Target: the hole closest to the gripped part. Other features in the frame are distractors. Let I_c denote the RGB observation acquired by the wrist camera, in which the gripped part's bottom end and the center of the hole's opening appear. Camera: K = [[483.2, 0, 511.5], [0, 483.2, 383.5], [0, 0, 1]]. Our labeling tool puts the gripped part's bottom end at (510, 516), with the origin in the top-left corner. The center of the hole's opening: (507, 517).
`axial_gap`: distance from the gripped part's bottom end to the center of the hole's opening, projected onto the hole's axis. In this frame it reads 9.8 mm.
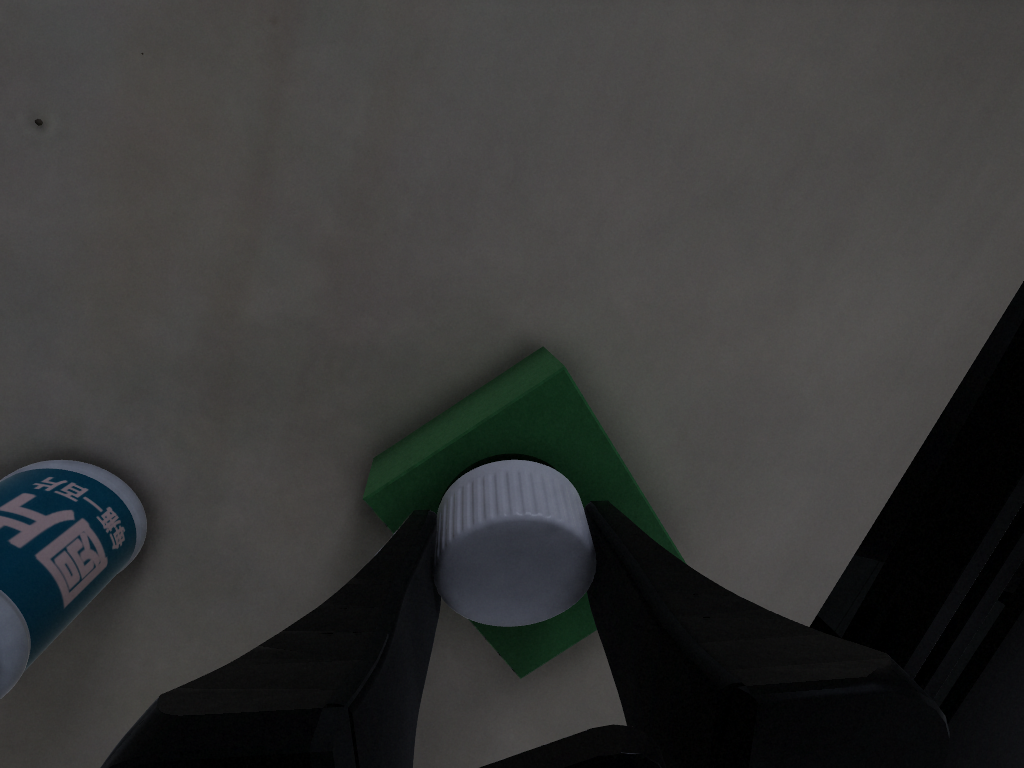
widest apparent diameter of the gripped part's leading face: 145 px
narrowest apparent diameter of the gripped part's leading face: 107 px
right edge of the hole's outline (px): (573, 497)
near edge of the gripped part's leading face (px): (492, 460)
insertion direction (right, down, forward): [-0.16, -0.28, 0.95]
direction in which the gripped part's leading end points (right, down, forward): [-0.08, -0.48, 0.87]
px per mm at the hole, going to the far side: 3.2
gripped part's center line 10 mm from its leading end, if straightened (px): (516, 539)

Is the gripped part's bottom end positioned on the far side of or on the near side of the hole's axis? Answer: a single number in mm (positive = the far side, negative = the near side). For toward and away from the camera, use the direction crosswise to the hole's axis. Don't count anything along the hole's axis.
-6

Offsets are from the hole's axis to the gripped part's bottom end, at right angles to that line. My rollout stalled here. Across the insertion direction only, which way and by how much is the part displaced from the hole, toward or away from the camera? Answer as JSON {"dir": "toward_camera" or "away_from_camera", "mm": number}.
{"dir": "toward_camera", "mm": 6}

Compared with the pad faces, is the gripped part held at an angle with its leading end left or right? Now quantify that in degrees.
2 deg left

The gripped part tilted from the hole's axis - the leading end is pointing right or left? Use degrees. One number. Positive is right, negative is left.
+7

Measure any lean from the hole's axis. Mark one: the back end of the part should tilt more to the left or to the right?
right

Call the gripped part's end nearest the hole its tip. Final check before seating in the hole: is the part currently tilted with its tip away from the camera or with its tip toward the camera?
It is tilted with its tip 11° toward the camera.

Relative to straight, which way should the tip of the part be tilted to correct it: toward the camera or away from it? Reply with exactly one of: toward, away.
away
